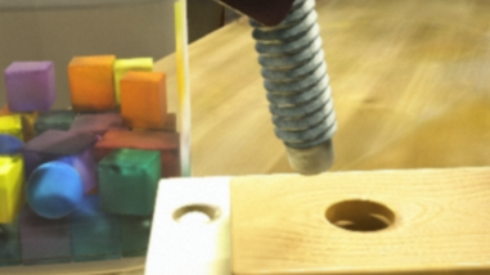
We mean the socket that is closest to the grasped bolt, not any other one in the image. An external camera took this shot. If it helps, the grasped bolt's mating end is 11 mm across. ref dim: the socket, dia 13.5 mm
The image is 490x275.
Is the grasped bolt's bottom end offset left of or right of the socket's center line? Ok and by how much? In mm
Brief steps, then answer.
Lower end at [313, 163], socket at [359, 214]
Gap along the axis ≈ 12.5 mm
Pushed straight in, it lands at [312, 224]
Its miss has a component of 46.8 px left
Scale that way ≈ 5.26 px/mm
Offset = 46.8 / 5.26 = 8.9 mm
Final answer: left, 8.9 mm
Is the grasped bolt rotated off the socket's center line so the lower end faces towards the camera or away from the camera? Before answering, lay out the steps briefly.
If it were straight, the grasped bolt would be seen about 67° from end-on
It's seen about 55° from end-on
Its top leans 67 - 55 = 12° towards the camera, so its lower end points away from the camera
Final answer: away
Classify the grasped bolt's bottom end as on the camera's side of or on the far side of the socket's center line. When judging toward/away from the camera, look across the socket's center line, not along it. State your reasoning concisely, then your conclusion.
Lower end at [313, 163], socket at [359, 214]
Gap along the axis ≈ 12.5 mm
Pushed straight in, it lands at [312, 224]
Its miss has a component of 12.9 px towards the camera
Scale that way ≈ 2.48 px/mm
Offset = 12.9 / 2.48 = 5.2 mm
Final answer: camera's side
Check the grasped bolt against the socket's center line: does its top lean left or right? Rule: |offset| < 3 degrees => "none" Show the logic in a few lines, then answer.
Lower end at [313, 163]
20 mm back along its center line: [293, 69]
If it were straight, that would be at [314, 59]
The difference has a component of 19.6 px left
At about 5.73 px/mm, that's 19.6 / 5.73 = 3.4 mm
Its top leans asin(3.4 / 20) = 10° that way, so its lower end points right
Final answer: left
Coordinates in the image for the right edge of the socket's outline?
[395, 215]
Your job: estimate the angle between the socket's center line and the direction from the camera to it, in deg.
63 degrees
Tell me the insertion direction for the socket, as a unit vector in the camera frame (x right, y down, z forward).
[0.01, 0.97, 0.26]
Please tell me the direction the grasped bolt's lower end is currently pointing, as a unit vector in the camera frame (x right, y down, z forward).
[0.20, 0.88, 0.43]
